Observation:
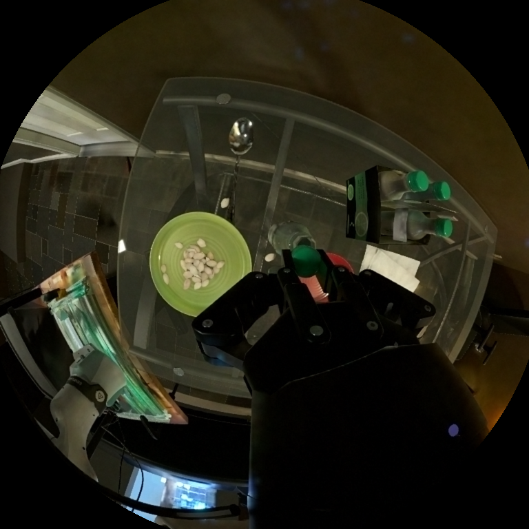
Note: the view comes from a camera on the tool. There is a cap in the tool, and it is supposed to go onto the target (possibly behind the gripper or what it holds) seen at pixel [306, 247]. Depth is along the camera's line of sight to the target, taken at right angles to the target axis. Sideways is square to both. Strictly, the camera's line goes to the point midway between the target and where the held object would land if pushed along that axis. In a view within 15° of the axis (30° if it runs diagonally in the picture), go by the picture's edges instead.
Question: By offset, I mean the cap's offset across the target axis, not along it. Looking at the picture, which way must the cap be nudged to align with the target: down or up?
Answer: Up
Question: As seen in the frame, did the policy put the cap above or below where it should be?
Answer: Below
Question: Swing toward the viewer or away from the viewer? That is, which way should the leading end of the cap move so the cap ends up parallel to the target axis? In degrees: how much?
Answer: Toward, 4°
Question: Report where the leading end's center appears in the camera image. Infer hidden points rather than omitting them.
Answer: [303, 259]
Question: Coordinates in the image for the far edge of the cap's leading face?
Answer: [314, 266]
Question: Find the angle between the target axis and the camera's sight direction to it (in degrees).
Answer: 17°
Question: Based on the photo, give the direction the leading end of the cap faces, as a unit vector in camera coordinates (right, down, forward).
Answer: [0.01, -0.18, 0.98]
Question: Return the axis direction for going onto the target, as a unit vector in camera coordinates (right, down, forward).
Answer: [-0.05, -0.21, 0.98]
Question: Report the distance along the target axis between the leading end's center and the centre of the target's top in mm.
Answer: Can't tell exactly from this far: about 8 to 26 mm. A closer look would help.
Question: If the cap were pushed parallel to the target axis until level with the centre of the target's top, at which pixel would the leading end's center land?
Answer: [300, 257]
